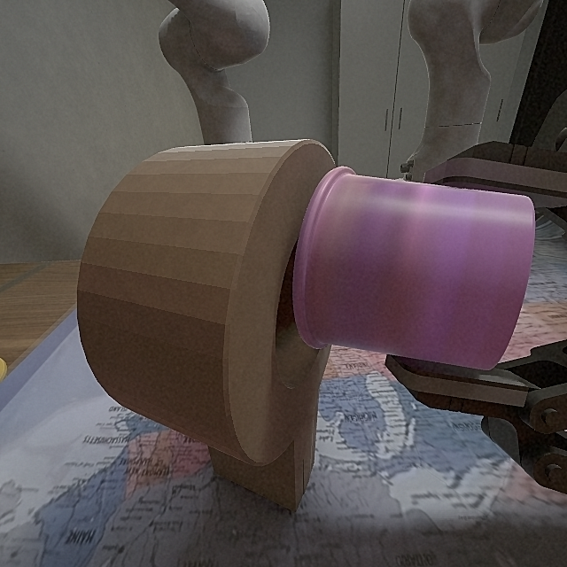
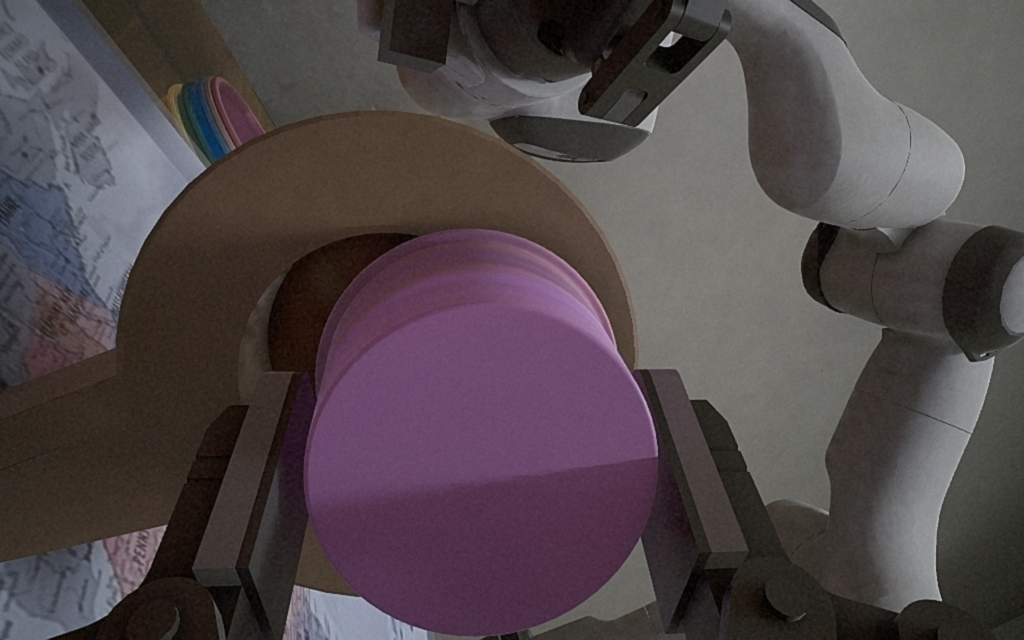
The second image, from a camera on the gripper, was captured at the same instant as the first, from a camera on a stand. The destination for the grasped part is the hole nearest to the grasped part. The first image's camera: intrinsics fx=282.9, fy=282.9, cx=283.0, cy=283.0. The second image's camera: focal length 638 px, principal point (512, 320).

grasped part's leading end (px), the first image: (332, 260)
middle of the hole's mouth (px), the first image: (311, 302)
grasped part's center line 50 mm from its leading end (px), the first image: (486, 283)
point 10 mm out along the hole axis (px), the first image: (335, 307)
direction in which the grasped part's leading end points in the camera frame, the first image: [-0.87, -0.17, 0.46]
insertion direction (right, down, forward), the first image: [-0.91, -0.14, 0.39]
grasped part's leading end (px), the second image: (470, 379)
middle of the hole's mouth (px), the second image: (391, 379)
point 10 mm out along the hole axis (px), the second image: (389, 394)
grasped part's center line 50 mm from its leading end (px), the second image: (484, 467)
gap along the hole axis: 6.7 mm
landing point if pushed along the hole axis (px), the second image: (468, 369)
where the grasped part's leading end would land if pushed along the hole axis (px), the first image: (315, 259)
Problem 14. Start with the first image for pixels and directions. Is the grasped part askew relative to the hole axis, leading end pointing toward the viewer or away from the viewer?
away
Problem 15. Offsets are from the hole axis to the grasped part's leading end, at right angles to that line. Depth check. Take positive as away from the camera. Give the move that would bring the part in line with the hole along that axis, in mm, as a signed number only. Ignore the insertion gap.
+3.7
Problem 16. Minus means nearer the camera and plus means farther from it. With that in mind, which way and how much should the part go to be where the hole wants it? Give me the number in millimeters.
+3.7 mm
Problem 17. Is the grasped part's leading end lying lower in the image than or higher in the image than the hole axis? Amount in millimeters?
higher, 17.7 mm
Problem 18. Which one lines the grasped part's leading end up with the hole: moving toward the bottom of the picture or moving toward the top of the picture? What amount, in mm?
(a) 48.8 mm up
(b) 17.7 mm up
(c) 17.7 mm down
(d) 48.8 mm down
c
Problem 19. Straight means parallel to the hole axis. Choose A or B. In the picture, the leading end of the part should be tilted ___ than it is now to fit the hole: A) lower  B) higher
A
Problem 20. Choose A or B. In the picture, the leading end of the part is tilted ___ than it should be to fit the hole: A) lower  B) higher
B
